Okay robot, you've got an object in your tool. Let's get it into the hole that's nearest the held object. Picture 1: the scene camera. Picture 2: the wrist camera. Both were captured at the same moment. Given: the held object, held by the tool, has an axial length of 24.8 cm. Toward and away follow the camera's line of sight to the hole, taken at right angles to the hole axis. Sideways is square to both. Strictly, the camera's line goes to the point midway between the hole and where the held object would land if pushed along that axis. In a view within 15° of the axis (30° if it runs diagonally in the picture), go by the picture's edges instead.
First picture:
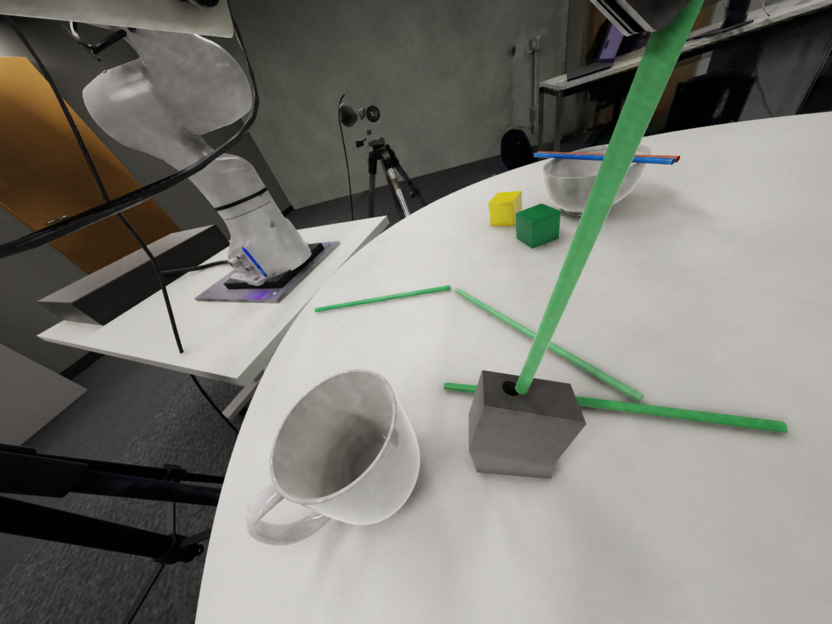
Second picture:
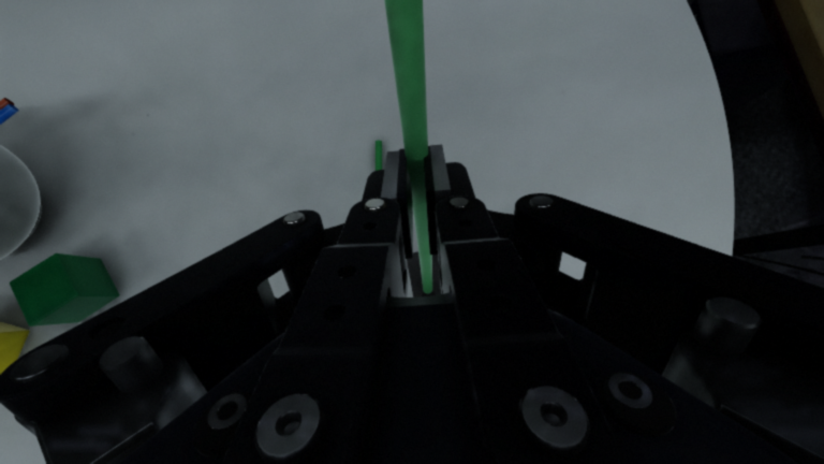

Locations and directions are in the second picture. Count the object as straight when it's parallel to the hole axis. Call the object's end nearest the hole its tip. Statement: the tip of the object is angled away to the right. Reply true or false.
false
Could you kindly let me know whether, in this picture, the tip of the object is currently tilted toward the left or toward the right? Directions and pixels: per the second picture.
The tip is tilted toward the left.
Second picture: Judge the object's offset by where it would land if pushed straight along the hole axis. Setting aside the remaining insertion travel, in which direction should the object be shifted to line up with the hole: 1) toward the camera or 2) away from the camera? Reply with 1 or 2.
1
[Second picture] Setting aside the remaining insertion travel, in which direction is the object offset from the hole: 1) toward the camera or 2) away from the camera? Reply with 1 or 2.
2
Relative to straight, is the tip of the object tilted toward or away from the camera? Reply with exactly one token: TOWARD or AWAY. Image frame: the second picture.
AWAY
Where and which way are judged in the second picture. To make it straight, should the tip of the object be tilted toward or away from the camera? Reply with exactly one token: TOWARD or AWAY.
TOWARD
